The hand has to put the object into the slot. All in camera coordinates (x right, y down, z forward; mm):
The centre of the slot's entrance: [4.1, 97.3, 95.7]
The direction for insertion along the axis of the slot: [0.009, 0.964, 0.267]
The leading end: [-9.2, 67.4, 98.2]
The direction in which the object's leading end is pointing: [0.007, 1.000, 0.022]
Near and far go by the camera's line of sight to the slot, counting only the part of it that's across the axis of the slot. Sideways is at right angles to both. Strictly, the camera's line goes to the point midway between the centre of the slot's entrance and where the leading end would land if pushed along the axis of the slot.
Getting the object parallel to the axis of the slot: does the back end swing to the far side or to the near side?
Near side
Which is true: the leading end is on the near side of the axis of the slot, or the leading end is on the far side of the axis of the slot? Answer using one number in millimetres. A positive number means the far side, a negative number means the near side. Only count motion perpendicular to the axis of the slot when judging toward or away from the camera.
11.0
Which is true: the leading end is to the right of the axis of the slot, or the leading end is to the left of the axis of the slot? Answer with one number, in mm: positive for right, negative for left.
-12.6
